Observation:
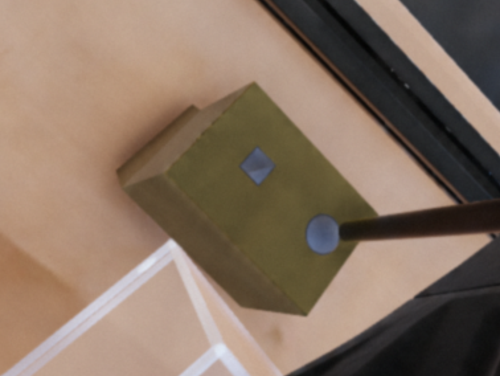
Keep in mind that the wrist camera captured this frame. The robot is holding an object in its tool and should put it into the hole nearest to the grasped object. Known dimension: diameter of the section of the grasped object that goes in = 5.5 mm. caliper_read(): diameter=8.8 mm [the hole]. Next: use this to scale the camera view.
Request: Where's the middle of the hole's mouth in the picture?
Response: x=323, y=234

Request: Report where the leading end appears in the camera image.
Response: x=344, y=232

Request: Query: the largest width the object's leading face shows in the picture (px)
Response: 22 px

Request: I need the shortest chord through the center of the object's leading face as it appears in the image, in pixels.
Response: 18 px

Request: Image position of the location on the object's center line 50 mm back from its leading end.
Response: x=484, y=217

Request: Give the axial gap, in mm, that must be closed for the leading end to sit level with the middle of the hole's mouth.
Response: 8 mm

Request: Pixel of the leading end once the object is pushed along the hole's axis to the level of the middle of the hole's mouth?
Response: x=329, y=233

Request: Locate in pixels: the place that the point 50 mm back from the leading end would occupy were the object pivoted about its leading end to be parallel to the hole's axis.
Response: x=482, y=222

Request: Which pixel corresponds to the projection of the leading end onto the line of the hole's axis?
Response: x=338, y=233

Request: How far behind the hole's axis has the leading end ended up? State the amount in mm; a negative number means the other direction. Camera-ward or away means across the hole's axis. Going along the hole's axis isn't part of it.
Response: 2

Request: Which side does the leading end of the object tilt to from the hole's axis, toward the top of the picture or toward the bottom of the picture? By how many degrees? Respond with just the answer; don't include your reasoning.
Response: Down, 1°

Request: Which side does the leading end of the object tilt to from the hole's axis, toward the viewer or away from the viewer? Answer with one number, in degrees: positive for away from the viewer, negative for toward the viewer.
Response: -1
